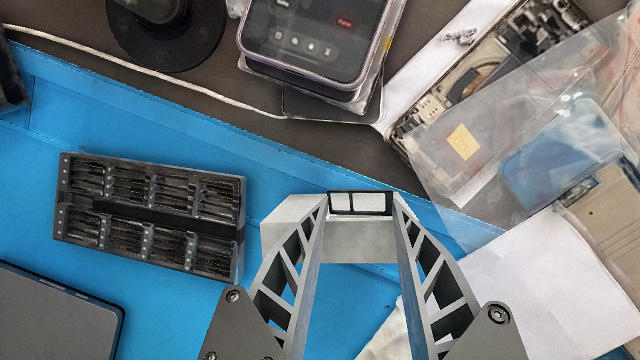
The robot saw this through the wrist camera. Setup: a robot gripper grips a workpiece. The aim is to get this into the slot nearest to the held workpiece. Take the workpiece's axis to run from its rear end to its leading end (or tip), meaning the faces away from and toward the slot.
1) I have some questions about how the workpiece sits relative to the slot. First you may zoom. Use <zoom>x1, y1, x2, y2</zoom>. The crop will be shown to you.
<zoom>290, 130, 460, 300</zoom>
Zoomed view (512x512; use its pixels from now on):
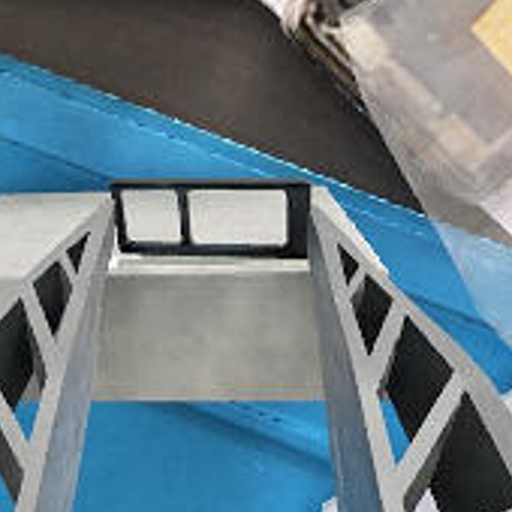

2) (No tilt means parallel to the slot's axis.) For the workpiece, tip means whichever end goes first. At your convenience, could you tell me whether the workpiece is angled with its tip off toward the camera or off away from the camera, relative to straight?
Away

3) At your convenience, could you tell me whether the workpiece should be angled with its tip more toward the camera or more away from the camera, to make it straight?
Toward

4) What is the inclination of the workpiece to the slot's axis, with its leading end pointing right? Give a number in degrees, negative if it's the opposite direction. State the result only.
0

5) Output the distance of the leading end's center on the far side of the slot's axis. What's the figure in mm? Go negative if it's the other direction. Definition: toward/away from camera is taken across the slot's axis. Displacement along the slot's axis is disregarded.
-18

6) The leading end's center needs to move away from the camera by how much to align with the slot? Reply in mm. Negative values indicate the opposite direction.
+18

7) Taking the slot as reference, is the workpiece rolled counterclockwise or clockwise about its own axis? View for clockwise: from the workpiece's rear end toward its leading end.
clockwise

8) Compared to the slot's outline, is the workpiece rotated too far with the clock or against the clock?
with

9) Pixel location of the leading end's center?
x=213, y=255

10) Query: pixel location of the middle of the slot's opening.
x=215, y=260

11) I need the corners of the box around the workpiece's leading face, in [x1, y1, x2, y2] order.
[119, 252, 311, 259]

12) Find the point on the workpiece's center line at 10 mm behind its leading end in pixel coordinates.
x=211, y=203

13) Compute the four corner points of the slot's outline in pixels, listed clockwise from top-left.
x=118, y=257, x=314, y=253, x=318, y=263, x=115, y=267

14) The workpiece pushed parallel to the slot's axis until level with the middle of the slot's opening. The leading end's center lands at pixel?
x=214, y=289

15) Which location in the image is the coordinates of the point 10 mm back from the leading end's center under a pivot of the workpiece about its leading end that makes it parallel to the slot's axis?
x=211, y=194

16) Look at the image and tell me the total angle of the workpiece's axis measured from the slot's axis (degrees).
21°
